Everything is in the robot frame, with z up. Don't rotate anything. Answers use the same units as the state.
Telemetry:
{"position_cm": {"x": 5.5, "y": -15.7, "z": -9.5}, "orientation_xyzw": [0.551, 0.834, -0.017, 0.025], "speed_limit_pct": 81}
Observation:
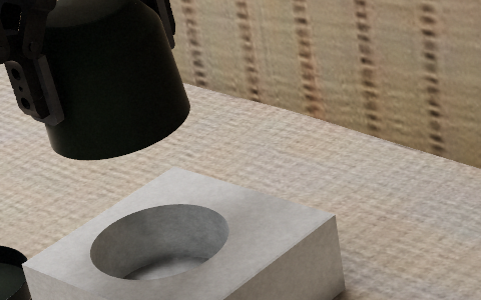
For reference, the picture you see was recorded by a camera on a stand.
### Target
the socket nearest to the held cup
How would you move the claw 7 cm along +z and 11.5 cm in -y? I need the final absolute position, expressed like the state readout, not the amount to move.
{"x": 5.5, "y": -27.2, "z": -2.5}
